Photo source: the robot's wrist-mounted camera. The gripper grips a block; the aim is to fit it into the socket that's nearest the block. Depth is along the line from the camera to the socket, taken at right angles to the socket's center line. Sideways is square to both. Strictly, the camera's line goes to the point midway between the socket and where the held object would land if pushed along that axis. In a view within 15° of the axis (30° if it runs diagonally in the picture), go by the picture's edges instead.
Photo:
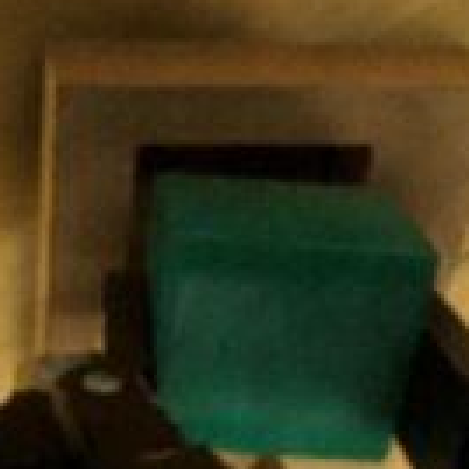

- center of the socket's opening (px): (241, 243)
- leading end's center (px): (256, 279)
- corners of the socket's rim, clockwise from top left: (137, 144), (375, 144), (329, 328), (118, 333)
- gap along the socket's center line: 11 mm
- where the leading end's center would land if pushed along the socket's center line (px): (241, 246)
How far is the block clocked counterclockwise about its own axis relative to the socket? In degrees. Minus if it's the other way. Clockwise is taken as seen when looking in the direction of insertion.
-1.9
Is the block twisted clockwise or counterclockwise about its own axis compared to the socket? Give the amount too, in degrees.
1.9 degrees clockwise
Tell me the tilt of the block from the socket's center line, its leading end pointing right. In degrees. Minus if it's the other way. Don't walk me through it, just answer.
+2.0
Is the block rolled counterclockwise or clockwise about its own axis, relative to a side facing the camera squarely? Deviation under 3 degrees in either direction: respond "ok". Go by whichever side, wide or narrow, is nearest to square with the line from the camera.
clockwise
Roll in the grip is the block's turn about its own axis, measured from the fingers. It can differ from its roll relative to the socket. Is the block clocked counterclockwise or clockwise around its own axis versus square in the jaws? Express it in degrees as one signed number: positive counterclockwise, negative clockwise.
-2.3
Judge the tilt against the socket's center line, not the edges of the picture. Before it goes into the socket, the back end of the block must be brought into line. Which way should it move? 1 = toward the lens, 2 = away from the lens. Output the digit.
2
